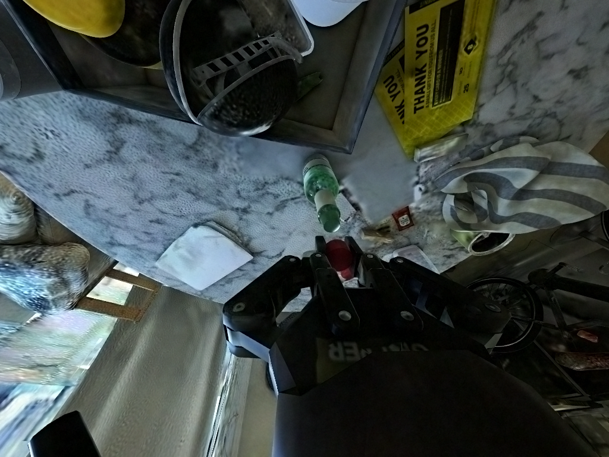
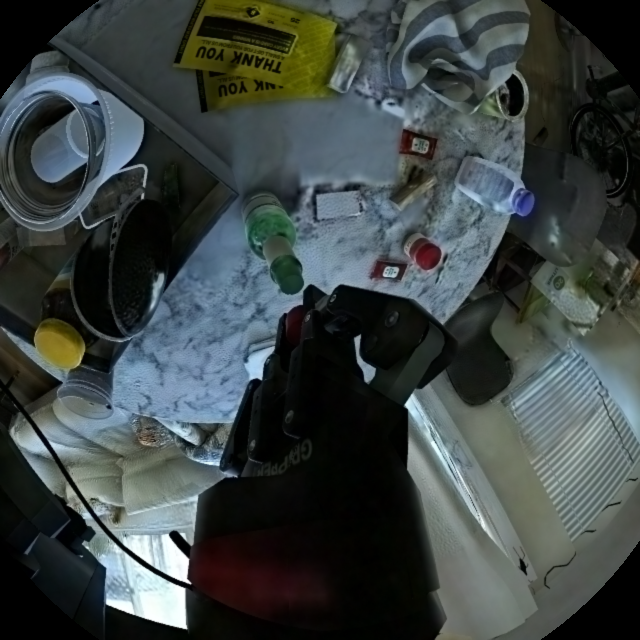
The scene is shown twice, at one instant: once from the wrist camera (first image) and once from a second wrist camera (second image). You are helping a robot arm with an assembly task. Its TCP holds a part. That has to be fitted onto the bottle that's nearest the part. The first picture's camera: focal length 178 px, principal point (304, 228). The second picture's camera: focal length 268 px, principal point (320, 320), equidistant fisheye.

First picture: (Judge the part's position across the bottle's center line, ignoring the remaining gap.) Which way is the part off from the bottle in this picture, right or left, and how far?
Left, 2.4 mm

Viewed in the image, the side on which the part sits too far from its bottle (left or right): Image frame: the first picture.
Left

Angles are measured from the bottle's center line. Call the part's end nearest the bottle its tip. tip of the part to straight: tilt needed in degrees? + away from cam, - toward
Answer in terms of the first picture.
-13°
